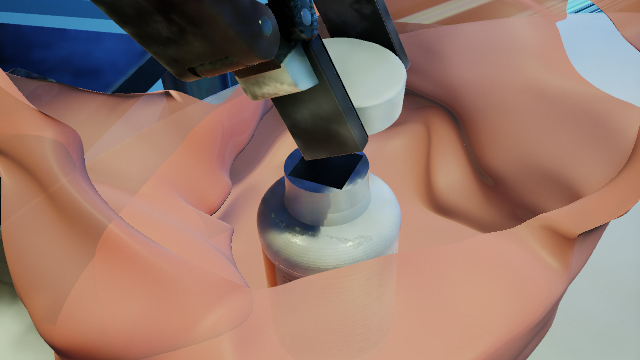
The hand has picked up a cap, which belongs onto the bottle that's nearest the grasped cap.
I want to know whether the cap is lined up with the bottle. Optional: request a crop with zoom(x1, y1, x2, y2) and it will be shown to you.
zoom(240, 20, 460, 240)
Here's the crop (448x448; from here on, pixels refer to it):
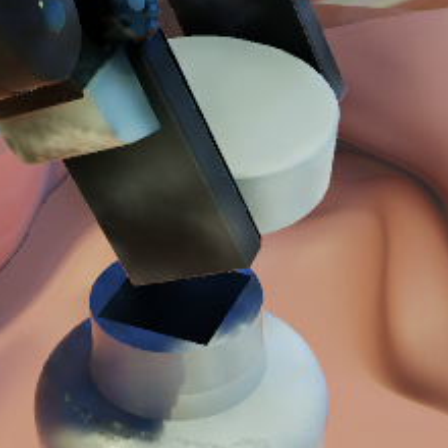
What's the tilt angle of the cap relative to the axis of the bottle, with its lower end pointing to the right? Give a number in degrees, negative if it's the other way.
-4
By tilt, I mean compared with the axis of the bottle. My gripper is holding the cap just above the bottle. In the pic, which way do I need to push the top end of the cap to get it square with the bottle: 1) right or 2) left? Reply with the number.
2
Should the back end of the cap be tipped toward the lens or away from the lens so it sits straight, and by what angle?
Away from the lens, 4°
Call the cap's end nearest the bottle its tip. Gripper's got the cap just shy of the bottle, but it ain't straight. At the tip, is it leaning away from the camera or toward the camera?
Away
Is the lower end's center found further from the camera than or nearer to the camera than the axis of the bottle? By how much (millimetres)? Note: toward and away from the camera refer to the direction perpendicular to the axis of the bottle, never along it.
0.4 mm nearer
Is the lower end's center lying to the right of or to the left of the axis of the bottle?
right
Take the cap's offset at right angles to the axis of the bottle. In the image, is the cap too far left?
No
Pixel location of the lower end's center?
(209, 162)
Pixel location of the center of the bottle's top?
(175, 295)
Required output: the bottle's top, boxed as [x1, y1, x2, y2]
[88, 244, 262, 352]
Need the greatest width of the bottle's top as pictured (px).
174
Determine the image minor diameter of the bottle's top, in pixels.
108
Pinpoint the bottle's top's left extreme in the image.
(88, 298)
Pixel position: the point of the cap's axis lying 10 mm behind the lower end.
(213, 111)
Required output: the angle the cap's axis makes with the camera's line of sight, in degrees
54
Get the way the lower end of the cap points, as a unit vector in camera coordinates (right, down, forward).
[-0.03, 0.72, 0.69]
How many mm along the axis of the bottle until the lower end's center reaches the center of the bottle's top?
27.7 mm
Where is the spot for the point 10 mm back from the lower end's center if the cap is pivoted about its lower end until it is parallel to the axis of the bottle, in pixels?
(208, 109)
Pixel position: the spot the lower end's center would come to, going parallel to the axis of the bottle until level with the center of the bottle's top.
(212, 295)
